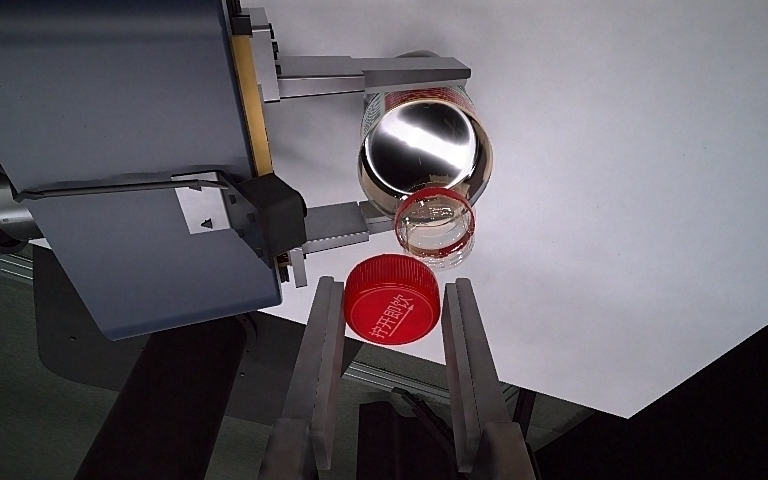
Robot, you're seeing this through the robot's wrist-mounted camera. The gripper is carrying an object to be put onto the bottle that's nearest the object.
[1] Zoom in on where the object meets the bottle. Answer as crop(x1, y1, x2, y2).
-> crop(220, 80, 530, 390)
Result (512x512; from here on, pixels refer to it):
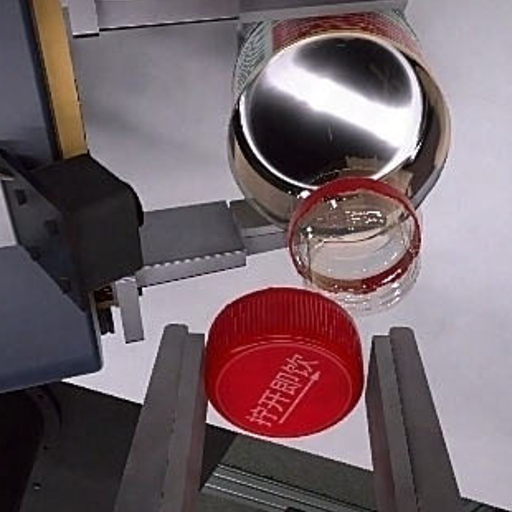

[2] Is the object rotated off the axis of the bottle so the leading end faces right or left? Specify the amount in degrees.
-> right, 1°

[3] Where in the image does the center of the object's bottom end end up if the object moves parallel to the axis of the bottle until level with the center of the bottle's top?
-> (281, 281)

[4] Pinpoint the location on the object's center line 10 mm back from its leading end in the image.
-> (283, 381)

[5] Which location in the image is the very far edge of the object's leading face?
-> (291, 394)

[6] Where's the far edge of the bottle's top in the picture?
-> (362, 318)

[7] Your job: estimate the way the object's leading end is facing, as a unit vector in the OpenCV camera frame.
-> [0.01, -0.62, 0.79]

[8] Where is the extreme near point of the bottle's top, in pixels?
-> (357, 226)

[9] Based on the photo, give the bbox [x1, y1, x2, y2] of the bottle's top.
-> [301, 227, 418, 318]

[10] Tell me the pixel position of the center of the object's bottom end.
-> (283, 343)

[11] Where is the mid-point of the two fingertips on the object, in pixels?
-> (287, 364)

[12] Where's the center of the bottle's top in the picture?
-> (359, 274)

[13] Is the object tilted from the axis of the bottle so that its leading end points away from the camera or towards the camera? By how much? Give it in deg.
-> towards, 1°

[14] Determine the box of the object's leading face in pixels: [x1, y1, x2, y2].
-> [207, 285, 359, 394]

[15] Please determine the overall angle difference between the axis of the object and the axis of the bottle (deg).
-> 1°
